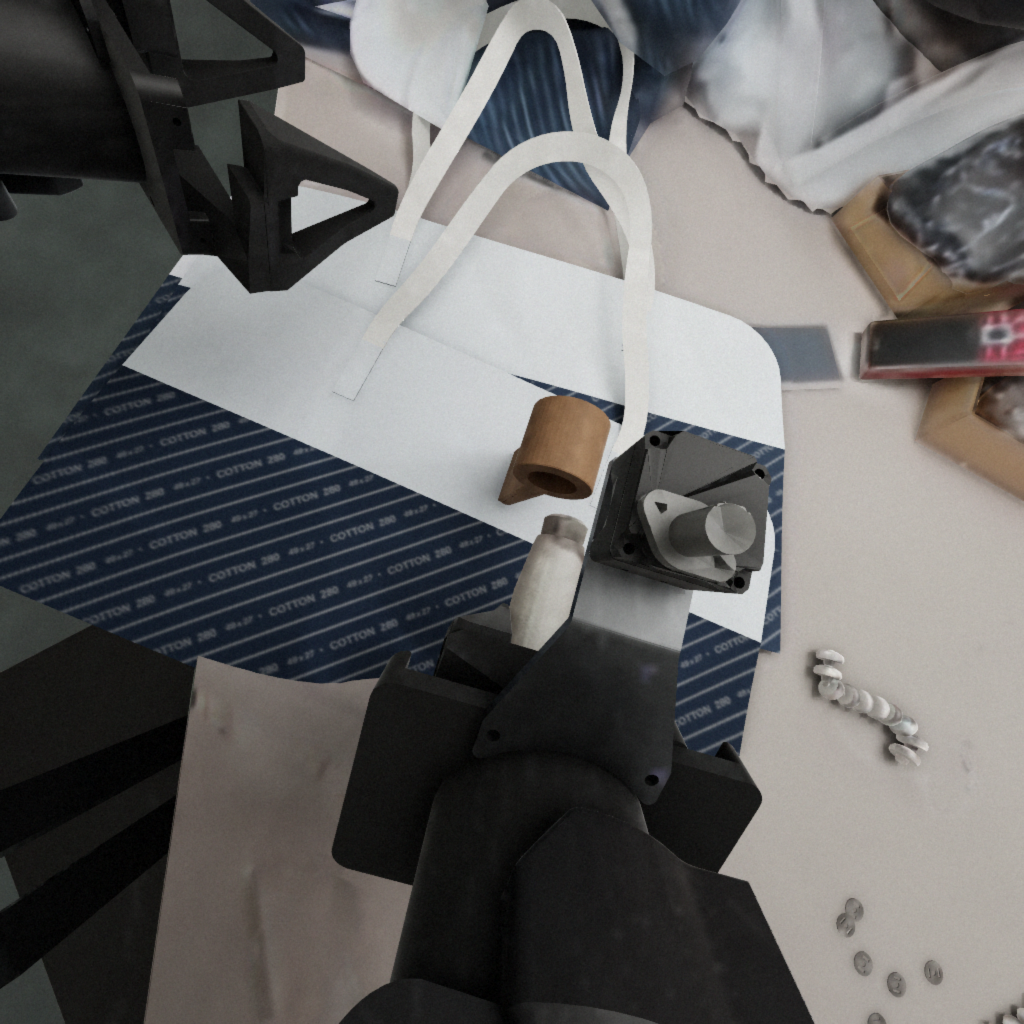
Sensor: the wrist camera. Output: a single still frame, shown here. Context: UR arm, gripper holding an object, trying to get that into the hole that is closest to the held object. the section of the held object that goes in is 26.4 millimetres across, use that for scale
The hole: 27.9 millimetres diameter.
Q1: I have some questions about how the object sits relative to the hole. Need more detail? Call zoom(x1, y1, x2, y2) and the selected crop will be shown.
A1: zoom(420, 410, 710, 700)
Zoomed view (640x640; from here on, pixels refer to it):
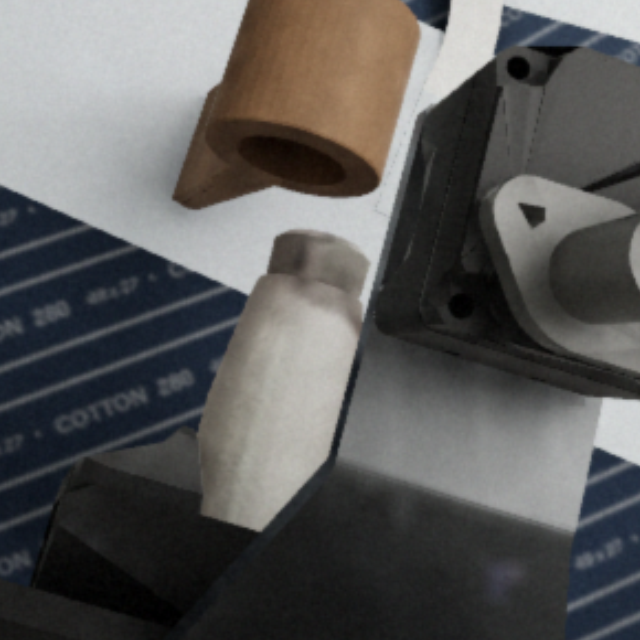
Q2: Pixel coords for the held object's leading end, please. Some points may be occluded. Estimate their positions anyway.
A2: x=324, y=243
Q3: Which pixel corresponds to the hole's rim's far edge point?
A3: x=286, y=179
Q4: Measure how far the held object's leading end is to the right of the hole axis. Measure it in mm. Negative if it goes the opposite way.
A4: 13.1
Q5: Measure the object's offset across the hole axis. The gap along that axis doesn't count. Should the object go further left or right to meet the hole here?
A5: left
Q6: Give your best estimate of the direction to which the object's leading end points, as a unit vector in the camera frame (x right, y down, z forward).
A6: [0.29, -0.92, 0.27]
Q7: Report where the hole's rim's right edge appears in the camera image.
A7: x=346, y=177
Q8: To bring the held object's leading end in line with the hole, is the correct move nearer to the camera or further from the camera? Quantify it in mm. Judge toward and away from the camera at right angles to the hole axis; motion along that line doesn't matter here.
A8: further, 6.5 mm
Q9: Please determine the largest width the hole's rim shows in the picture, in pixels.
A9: 114 px
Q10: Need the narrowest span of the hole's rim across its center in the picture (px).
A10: 39 px
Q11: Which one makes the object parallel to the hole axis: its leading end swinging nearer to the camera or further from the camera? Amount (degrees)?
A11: nearer, 1°
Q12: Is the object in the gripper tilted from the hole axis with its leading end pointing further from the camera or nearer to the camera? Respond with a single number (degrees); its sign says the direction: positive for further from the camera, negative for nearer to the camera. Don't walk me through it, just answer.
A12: 1
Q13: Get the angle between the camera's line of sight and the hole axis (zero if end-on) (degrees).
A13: 70°
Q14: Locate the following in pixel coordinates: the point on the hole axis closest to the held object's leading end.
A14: x=268, y=234
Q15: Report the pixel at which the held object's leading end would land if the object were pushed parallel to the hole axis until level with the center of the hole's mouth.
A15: x=345, y=167
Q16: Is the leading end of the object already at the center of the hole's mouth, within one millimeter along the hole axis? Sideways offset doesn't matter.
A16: no
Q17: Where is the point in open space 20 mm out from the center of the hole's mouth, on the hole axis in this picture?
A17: x=267, y=237
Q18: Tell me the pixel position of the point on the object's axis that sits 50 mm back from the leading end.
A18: x=264, y=459
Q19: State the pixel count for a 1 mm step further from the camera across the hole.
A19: 1.4
